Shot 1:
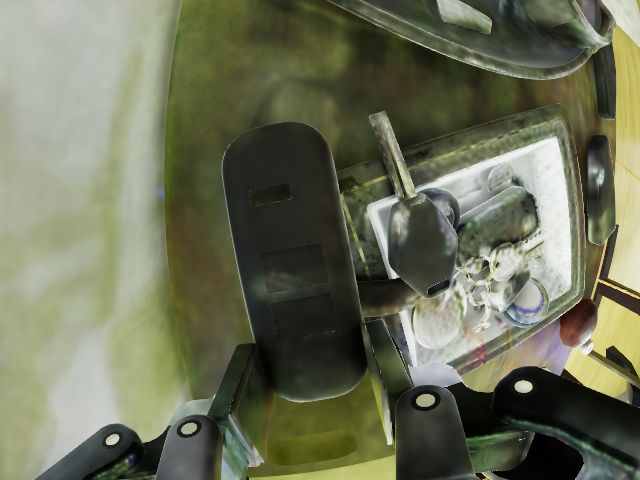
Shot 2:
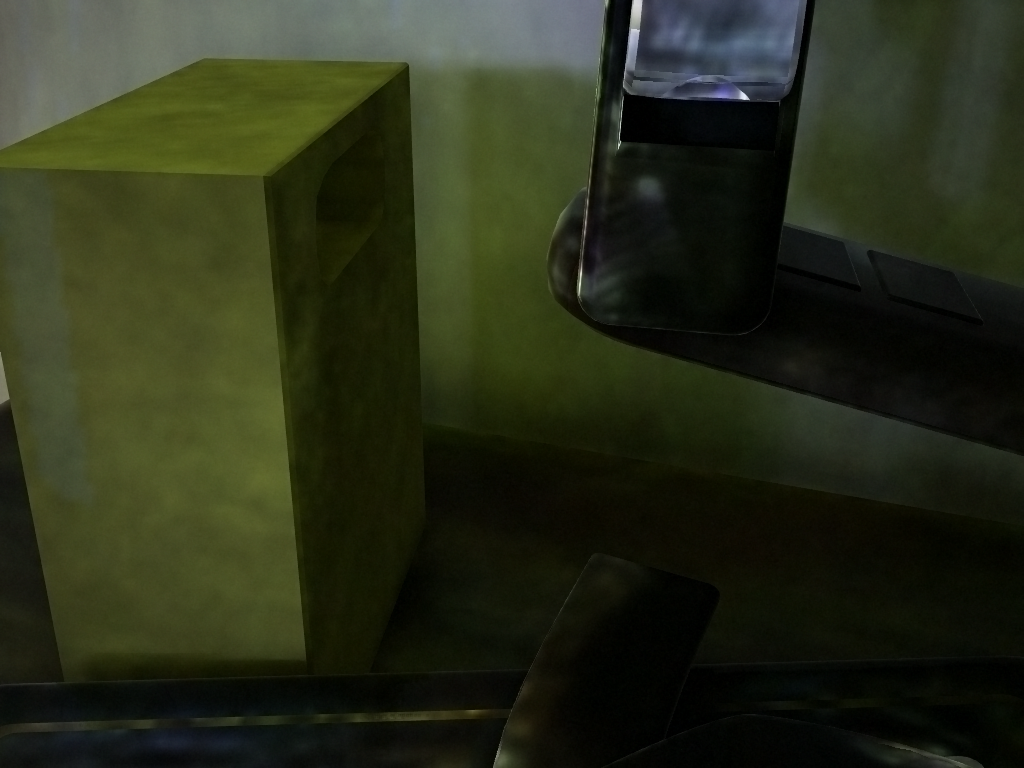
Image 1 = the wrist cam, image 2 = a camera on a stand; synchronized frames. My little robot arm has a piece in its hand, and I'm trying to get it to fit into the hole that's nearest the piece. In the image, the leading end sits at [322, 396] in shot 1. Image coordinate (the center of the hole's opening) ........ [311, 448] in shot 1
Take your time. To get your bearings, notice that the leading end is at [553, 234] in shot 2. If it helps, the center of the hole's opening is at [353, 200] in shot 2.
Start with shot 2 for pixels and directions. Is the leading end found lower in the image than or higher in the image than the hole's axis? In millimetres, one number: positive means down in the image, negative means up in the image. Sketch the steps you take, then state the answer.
Leading end at [553, 234], hole at [353, 200]
Gap along the axis ≈ 29.1 mm
Pushed straight in, it lands at [336, 226]
Its miss has a component of 26.9 px down in the image
Scale that way ≈ 7.38 px/mm
Offset = 26.9 / 7.38 = 3.6 mm
Final answer: 3.6
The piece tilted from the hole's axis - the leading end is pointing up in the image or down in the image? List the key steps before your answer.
Leading end at [553, 234]
50 mm back along its center line: [925, 338]
If it were straight, that would be at [950, 249]
The difference has a component of 90.7 px down in the image
At about 7.88 px/mm, that's 90.7 / 7.88 = 11.5 mm
Its rear end leans asin(11.5 / 50) = 13° that way, so its leading end points up in the image
Final answer: Up
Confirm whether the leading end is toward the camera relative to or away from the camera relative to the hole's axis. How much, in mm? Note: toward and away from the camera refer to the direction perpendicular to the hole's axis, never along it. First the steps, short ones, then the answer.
Shot 2: leading end at [553, 234], hole at [353, 200]
Shot 1: leading end at [322, 396], hole at [311, 448]
Let g be the gap along the axis, d the offset away from shot 2's camera, and s the offset downward in shot 2
s ≈ 3.6 mm
In shot 2 it looks 25.8 mm out along the axis: 0.97 g + 0.25 d = 25.8
In shot 1 it looks 9.6 mm across the axis (right is positive): -0.88 d + 0.47 s = 9.6
Solving: g = 28.9 mm, d = -9.0 mm
Final answer: Toward, 9.0 mm
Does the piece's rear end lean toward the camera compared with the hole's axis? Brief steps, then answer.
If it were straight, the piece would be seen about 85° from end-on
It's seen about 89° from end-on
Its rear end leans 89 - 85 = 4° away from the camera, so its leading end points toward the camera
Final answer: No
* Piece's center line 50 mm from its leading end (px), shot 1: [293, 257]
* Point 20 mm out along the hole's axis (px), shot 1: [301, 418]
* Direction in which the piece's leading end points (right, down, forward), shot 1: [0.19, 0.98, 0.01]
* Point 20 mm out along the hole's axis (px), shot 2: [494, 205]
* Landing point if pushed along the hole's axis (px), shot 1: [334, 442]
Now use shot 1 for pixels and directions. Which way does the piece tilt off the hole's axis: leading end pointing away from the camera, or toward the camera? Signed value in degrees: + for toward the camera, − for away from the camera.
14
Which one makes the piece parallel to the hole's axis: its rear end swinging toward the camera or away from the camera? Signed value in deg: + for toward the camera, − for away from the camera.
14
